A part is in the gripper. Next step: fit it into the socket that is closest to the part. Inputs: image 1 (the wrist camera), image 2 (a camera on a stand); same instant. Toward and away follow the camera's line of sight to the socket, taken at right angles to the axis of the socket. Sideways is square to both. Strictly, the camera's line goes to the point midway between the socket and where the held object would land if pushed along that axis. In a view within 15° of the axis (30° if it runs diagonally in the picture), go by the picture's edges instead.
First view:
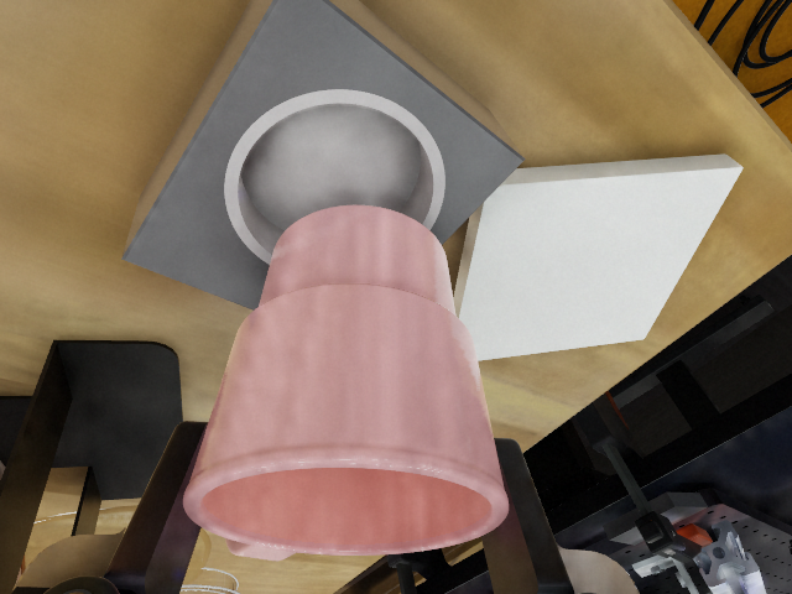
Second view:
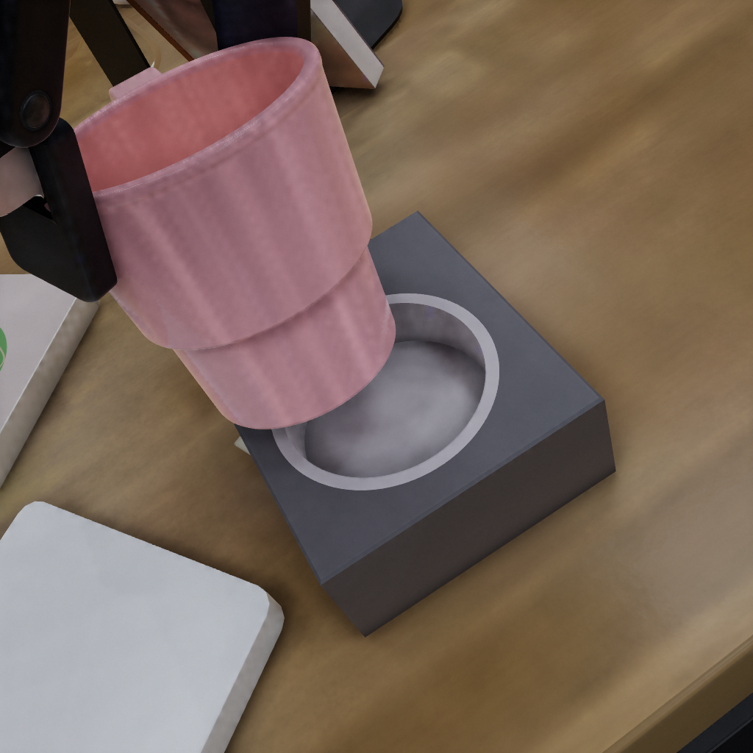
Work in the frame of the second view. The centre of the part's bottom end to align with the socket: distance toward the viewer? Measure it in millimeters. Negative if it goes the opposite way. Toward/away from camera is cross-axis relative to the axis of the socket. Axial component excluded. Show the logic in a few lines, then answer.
The second view: leading end at [305, 361], socket at [380, 384]
The first view: leading end at [360, 267], socket at [339, 198]
Let g be the gap along the axis, d the offset away from the second view's camera, and s the offset to the right in the second view
s ≈ -13.2 mm
In the second view it looks 13.1 mm out along the axis: 0.64 g + 0.77 d + 0.04 s = 13.1
In the first view it looks 2.1 mm across the axis (right is positive): -0.76 d - 0.65 s = 2.1
Solving: g = 11.0 mm, d = 8.5 mm
Answer: 8.5

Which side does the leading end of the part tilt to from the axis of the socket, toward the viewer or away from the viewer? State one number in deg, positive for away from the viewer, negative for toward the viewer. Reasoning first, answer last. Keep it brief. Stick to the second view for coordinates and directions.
Leading end at [305, 361]
50 mm back along its center line: [208, 181]
If it were straight, that would be at [214, 209]
The difference has a component of 33.6 px away from the viewer
At about 2.9 px/mm, that's 33.6 / 2.9 = 11.6 mm
Its rear end leans asin(11.6 / 50) = 13° that way, so its leading end points toward the viewer
Answer: -13

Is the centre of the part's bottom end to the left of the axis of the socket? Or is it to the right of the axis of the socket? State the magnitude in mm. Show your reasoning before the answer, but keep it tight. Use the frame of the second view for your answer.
Leading end at [305, 361], socket at [380, 384]
Gap along the axis ≈ 11.0 mm
Pushed straight in, it lands at [321, 387]
Its miss has a component of 53.8 px to the left
Scale that way ≈ 4.06 px/mm
Offset = 53.8 / 4.06 = 13.3 mm
Answer: Left, 13.3 mm
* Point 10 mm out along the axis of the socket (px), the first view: [343, 220]
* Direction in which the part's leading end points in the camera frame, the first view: [-0.01, -0.79, 0.61]
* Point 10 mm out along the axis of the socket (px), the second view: [368, 360]
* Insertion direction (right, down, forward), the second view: [0.29, 0.58, 0.76]
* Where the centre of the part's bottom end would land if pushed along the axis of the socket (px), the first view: [355, 242]

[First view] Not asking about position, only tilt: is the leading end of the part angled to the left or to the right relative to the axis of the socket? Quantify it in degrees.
Right, 11°

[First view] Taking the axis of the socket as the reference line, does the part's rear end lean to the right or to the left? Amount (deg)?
Left, 11°
